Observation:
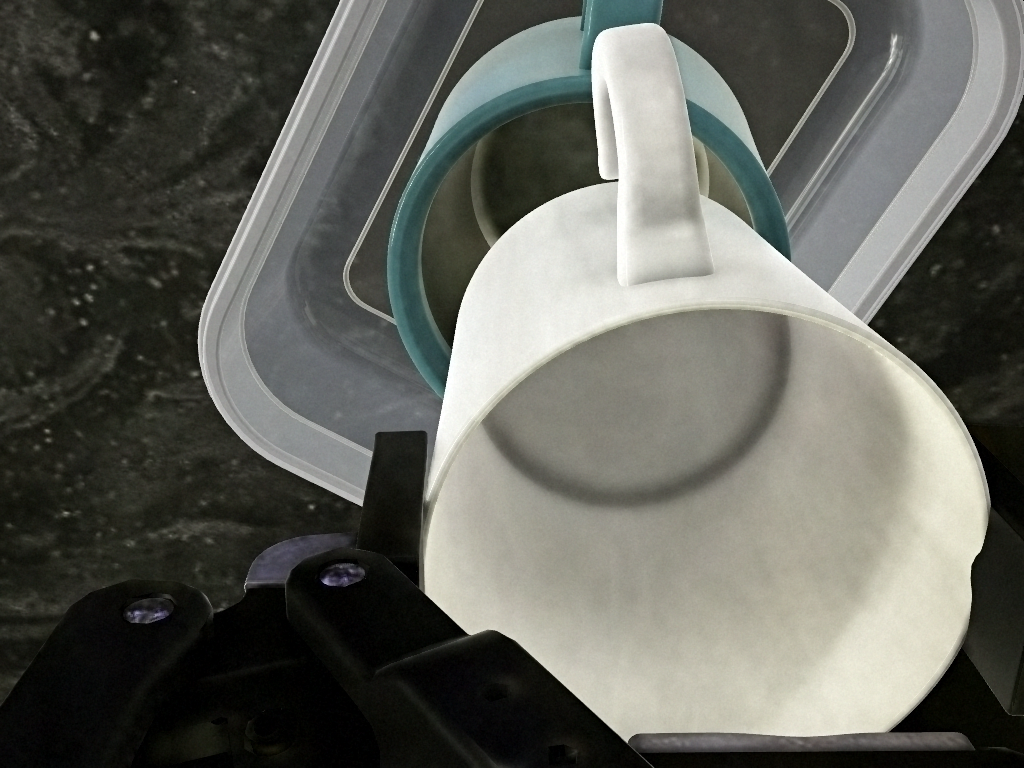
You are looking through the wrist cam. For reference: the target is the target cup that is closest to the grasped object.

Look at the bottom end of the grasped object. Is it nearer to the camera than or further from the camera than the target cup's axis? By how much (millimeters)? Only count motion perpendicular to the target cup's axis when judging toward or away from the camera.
7.8 mm further
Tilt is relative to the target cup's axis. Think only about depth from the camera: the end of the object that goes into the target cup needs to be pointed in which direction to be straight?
Toward the camera
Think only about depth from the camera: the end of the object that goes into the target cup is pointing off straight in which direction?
Away from the camera
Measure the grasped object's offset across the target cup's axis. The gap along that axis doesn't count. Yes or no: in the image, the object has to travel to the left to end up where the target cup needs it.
Yes
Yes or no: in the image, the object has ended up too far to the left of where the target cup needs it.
No
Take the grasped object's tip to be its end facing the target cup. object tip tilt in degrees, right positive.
-6
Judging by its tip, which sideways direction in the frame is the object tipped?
Left
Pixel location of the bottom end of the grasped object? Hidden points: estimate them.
(624, 349)
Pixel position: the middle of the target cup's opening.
(586, 282)
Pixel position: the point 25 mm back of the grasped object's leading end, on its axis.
(642, 399)
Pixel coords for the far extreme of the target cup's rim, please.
(590, 447)
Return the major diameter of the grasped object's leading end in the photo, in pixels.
342
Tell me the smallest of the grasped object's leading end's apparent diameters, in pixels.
316
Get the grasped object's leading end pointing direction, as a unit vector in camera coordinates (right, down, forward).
[-0.03, -0.37, 0.93]
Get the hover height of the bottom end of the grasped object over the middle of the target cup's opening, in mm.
16.4
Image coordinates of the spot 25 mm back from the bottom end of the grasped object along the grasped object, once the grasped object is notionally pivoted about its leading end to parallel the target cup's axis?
(627, 405)
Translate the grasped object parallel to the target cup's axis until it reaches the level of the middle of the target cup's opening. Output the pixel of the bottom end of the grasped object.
(623, 318)
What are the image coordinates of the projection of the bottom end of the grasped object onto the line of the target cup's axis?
(585, 311)
